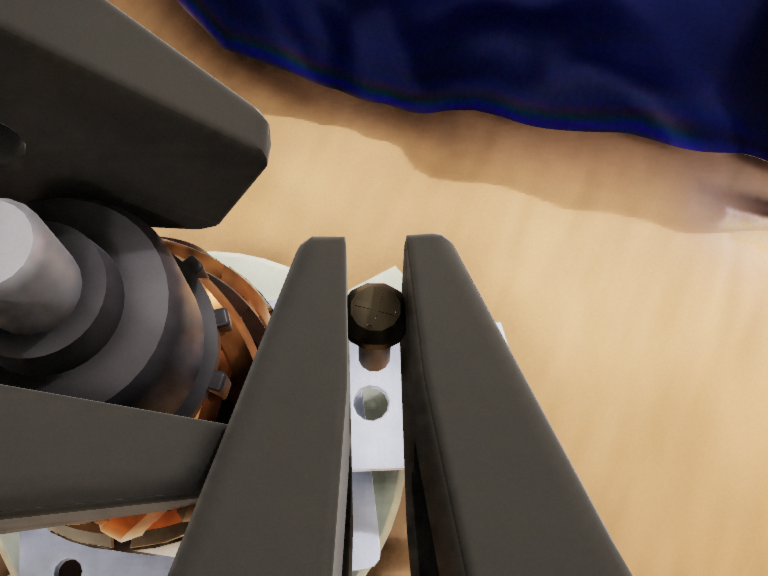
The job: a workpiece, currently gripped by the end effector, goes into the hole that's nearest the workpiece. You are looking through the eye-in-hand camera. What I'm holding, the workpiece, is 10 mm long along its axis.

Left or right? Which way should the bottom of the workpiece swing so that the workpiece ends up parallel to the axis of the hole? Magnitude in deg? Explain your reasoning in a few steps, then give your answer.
Bottom at (374, 359)
10 mm back along its center line: (375, 307)
If it were straight, that would be at (378, 326)
The difference has a component of 2.5 px left
At about 12.93 px/mm, that's 2.5 / 12.93 = 0.2 mm
Its rear end leans asin(0.2 / 10) = 1° that way, so its bottom points right
=> left, 1°

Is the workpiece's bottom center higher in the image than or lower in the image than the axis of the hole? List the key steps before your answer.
Bottom at (374, 359), hole at (370, 403)
Gap along the axis ≈ 27.3 mm
Pushed straight in, it lands at (367, 416)
Its miss has a component of 13.8 px down in the image
Scale that way ≈ 8.34 px/mm
Offset = 13.8 / 8.34 = 1.7 mm
=> lower

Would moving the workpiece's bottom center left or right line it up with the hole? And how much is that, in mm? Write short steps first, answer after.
Bottom at (374, 359), hole at (370, 403)
Gap along the axis ≈ 27.3 mm
Pushed straight in, it lands at (367, 416)
Its miss has a component of 3.6 px left
Scale that way ≈ 8.41 px/mm
Offset = 3.6 / 8.41 = 0.4 mm
=> right, 0.4 mm

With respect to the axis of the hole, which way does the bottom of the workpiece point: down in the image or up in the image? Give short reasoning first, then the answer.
Bottom at (374, 359)
10 mm back along its center line: (375, 307)
If it were straight, that would be at (378, 326)
The difference has a component of 19.8 px up in the image
At about 12.36 px/mm, that's 19.8 / 12.36 = 1.6 mm
Its rear end leans asin(1.6 / 10) = 9° that way, so its bottom points down in the image
=> down
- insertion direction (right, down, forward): [-0.04, 0.33, 0.94]
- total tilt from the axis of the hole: 9°
